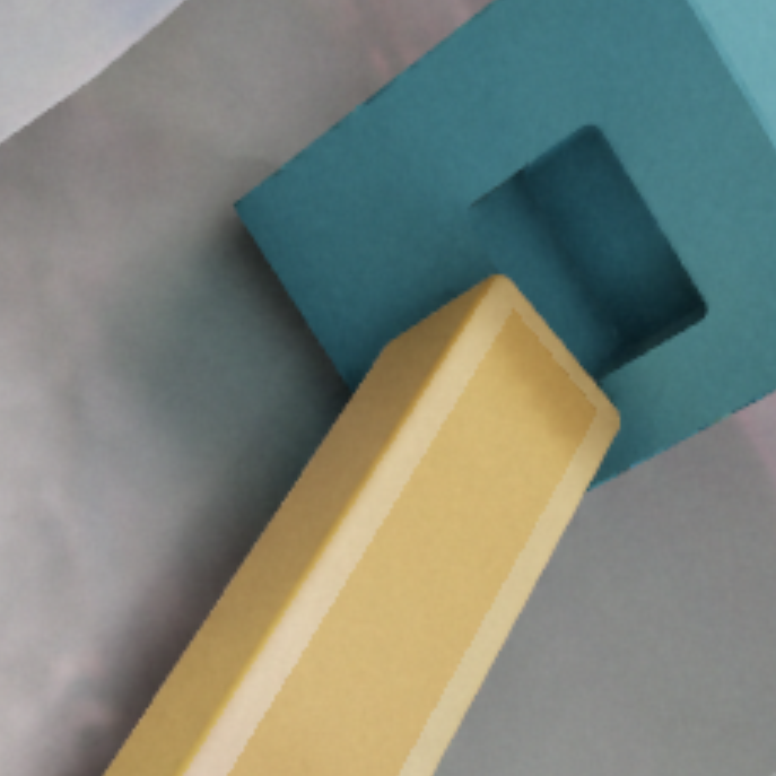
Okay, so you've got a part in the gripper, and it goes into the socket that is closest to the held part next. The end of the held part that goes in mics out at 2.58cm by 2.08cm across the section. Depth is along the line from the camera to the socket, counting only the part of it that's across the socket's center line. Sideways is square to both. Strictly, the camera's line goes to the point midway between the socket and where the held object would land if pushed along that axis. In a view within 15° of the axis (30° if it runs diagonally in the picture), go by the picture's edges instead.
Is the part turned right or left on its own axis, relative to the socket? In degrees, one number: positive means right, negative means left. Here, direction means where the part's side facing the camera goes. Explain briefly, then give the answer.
Across its leading end, its midline runs from (443, 302) to (567, 449)
Matched to the socket, that would run from (443, 303) to (567, 449)
So it's rolled about 0°
Answer: 0

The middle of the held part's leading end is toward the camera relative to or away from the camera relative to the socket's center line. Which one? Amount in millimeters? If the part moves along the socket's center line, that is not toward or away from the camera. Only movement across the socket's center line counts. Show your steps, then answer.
Leading end at (506, 377), socket at (583, 261)
Gap along the axis ≈ 3.2 mm
Pushed straight in, it lands at (518, 367)
Its miss has a component of 115.9 px away from the camera
Scale that way ≈ 6.98 px/mm
Offset = 115.9 / 6.98 = 16.6 mm
Answer: Away, 16.6 mm

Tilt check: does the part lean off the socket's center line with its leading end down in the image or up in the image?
Up

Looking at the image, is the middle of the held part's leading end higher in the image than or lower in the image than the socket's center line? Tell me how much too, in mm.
Lower, 5.4 mm
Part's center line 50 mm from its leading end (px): (361, 619)
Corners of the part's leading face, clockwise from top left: (386, 340), (503, 263), (629, 414), (508, 482)
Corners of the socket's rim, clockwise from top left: (460, 211), (593, 118), (712, 314), (574, 394)
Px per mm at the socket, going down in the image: 8.2
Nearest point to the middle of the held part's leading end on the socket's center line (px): (571, 270)
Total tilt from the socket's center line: 13°
